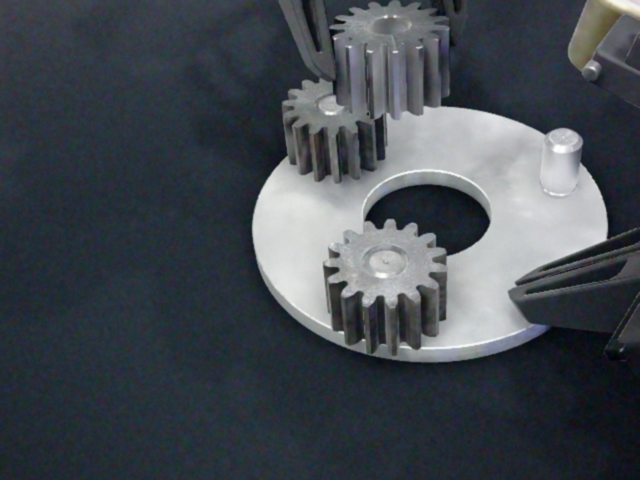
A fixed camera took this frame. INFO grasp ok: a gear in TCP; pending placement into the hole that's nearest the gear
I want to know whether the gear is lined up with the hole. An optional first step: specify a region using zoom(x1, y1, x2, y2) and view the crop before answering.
zoom(230, 0, 620, 390)
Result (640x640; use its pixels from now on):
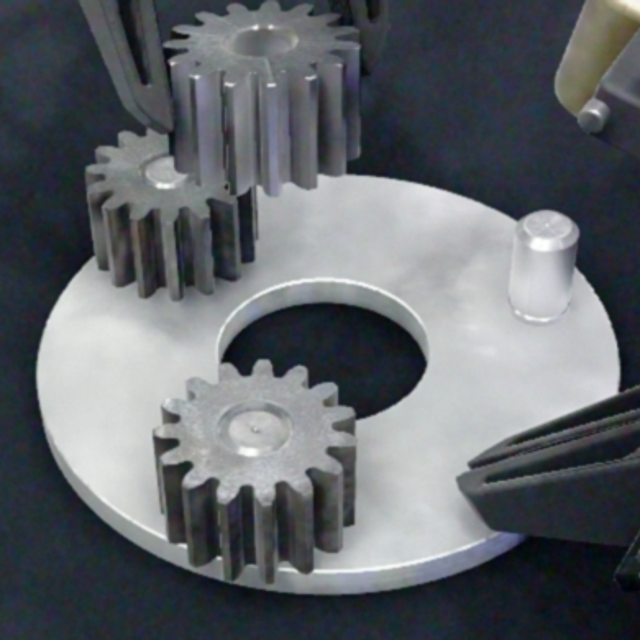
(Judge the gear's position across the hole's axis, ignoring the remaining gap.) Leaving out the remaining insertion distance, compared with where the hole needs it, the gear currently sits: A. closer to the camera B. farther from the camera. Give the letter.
B
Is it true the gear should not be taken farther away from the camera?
Yes
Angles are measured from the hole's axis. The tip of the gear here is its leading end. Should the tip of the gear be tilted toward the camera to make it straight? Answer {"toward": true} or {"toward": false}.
{"toward": false}
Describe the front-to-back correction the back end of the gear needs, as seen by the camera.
Leaning toward the camera
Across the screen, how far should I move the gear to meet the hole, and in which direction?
12.5 mm to the right
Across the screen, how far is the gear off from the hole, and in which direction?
12.5 mm to the left
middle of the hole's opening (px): [322, 348]
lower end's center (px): [264, 150]
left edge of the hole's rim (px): [216, 350]
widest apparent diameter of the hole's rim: 211 px
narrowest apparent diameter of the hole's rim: 143 px
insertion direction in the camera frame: [0.08, 0.71, 0.70]
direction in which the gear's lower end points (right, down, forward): [0.07, 0.80, 0.59]
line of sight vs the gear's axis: 62°
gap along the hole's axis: 50.2 mm
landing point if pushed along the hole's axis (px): [270, 319]
